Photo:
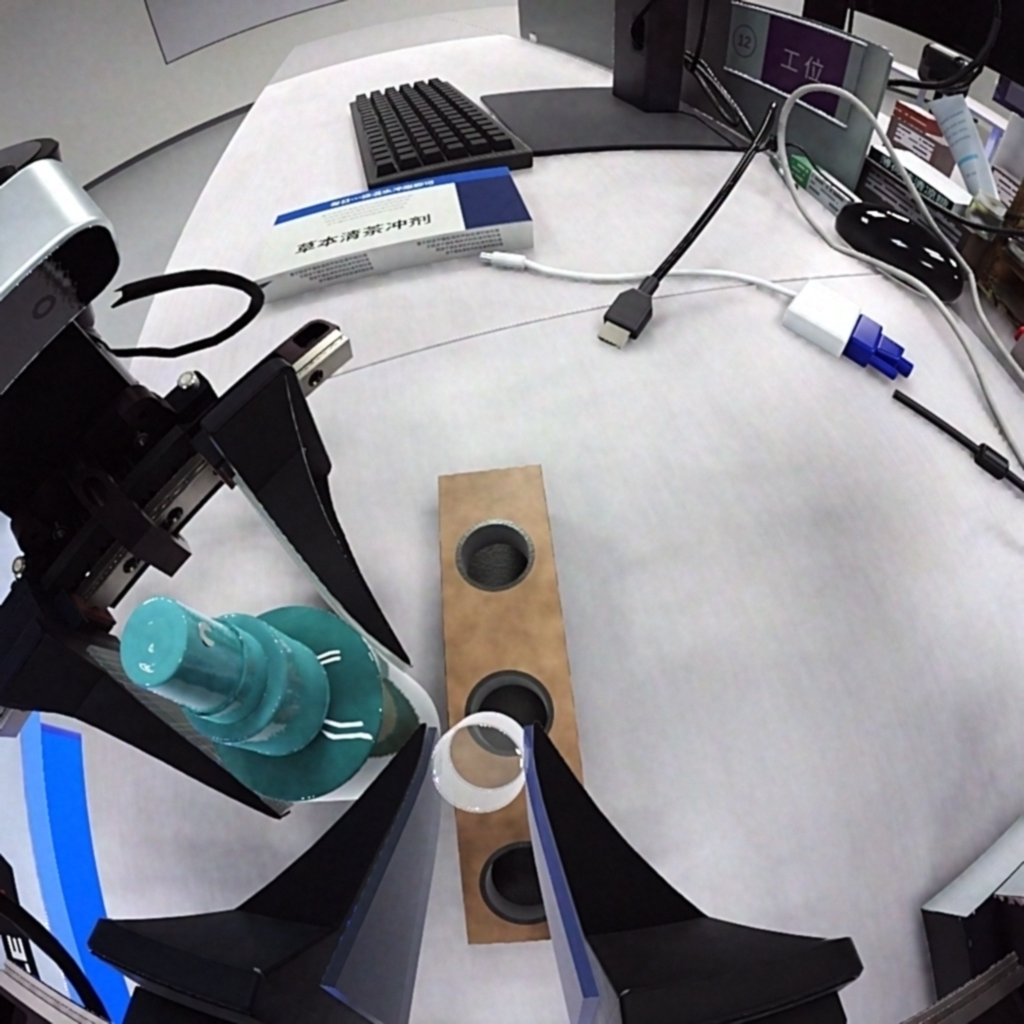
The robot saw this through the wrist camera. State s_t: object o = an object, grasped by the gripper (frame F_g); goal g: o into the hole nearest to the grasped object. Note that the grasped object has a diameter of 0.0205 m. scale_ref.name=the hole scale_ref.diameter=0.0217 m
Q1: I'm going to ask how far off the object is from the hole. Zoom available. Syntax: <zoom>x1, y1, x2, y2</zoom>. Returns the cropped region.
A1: <zoom>370, 590, 650, 870</zoom>
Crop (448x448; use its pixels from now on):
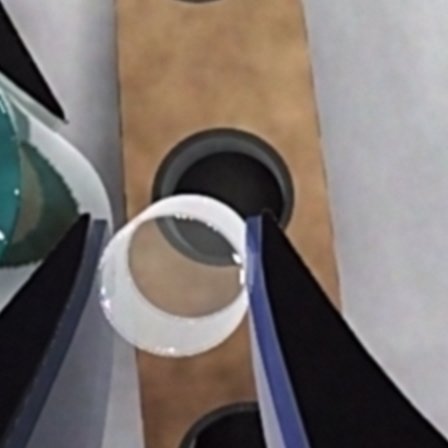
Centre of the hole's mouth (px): (222, 196)
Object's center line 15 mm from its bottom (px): (180, 273)
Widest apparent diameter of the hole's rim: 124 px
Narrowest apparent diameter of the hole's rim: 119 px
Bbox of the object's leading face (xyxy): [123, 195, 256, 322]
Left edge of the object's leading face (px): (123, 257)
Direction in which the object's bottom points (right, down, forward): [0.04, 0.33, 0.94]

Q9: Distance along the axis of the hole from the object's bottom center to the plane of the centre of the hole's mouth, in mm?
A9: Unclear from nearly end-on: probably 9 to 24 mm. A side view would settle it.
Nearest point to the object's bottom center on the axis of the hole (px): (216, 185)
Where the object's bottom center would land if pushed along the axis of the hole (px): (198, 262)

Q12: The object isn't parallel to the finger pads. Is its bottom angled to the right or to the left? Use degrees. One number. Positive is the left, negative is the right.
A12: 0

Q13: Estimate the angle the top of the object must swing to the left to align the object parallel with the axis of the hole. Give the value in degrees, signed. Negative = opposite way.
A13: 1

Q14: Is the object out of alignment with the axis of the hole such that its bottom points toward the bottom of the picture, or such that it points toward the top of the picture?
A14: Up

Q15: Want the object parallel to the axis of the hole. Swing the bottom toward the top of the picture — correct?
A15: No

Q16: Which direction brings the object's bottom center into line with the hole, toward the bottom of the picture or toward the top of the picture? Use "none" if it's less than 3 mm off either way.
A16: Up

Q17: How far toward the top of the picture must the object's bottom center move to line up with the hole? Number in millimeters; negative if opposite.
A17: 11.9
